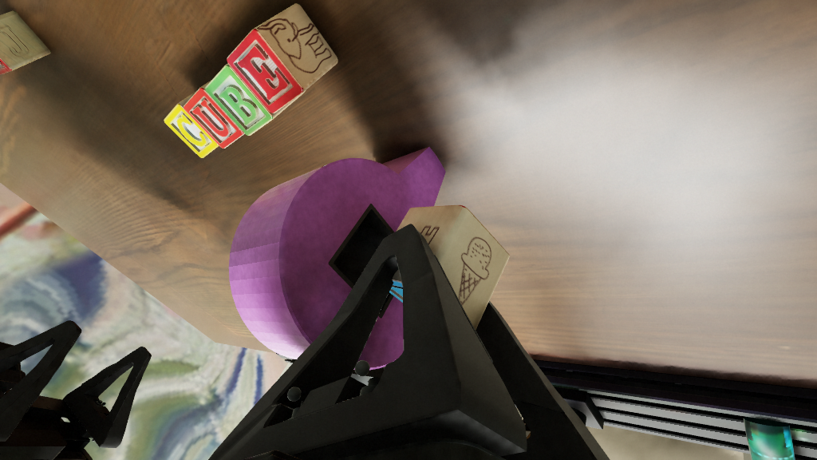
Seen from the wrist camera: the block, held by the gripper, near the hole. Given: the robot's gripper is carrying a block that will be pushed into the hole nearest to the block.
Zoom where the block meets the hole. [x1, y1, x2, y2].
[310, 150, 540, 380]
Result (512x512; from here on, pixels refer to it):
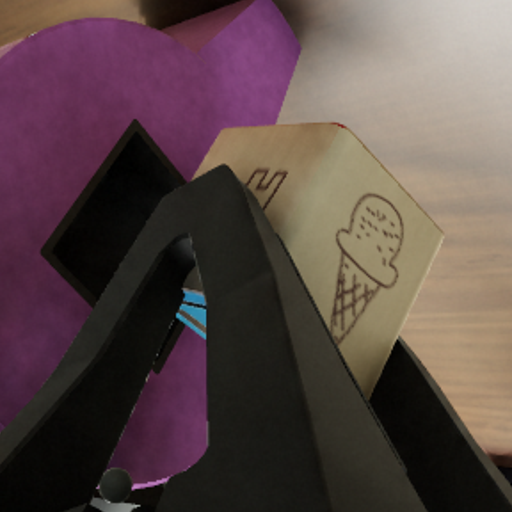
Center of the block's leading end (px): [231, 250]

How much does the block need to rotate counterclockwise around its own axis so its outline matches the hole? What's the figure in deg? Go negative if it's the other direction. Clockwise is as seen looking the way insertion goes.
-8.4

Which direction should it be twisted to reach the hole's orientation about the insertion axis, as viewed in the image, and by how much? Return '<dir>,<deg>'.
clockwise,8.4
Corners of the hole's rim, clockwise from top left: [136, 130], [224, 239], [156, 362], [50, 251]

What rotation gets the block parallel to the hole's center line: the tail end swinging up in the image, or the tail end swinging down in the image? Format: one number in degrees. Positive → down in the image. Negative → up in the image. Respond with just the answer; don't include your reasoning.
-8.1

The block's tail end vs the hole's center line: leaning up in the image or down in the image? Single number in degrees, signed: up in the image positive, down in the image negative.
-8.1

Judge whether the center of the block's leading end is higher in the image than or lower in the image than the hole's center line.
Lower
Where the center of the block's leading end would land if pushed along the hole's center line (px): [146, 259]

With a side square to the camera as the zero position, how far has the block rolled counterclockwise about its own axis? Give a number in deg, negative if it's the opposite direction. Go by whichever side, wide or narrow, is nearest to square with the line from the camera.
-27.6

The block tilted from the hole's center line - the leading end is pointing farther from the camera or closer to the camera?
Farther

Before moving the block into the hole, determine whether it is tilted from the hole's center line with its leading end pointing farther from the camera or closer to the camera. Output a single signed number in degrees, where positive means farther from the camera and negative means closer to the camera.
10.4
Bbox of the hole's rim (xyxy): [50, 130, 224, 362]
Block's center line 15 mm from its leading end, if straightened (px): [300, 243]
